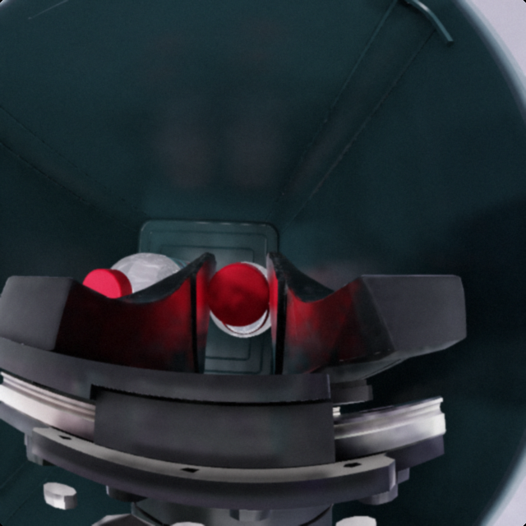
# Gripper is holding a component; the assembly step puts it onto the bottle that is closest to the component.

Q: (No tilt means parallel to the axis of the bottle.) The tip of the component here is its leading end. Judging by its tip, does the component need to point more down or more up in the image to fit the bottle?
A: down

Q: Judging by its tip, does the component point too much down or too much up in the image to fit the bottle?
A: up

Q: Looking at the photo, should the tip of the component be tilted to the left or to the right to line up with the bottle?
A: To the left.

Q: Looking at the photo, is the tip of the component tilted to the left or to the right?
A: To the right.

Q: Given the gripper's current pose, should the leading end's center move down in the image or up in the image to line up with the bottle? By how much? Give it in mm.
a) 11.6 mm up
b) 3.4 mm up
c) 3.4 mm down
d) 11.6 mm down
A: d

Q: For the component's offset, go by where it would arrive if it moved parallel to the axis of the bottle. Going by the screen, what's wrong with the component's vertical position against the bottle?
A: It's high

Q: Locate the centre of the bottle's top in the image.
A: (243, 312)

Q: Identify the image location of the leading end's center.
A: (239, 292)

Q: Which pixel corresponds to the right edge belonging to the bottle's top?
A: (266, 312)

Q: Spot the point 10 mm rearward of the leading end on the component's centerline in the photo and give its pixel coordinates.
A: (238, 295)

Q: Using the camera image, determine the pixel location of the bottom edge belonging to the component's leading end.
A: (240, 320)

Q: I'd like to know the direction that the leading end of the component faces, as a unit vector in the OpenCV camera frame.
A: [0.00, -0.06, 1.00]

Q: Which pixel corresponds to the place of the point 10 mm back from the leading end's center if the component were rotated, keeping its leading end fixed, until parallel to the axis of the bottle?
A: (239, 293)

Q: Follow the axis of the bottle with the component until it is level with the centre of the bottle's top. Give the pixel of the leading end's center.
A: (240, 291)
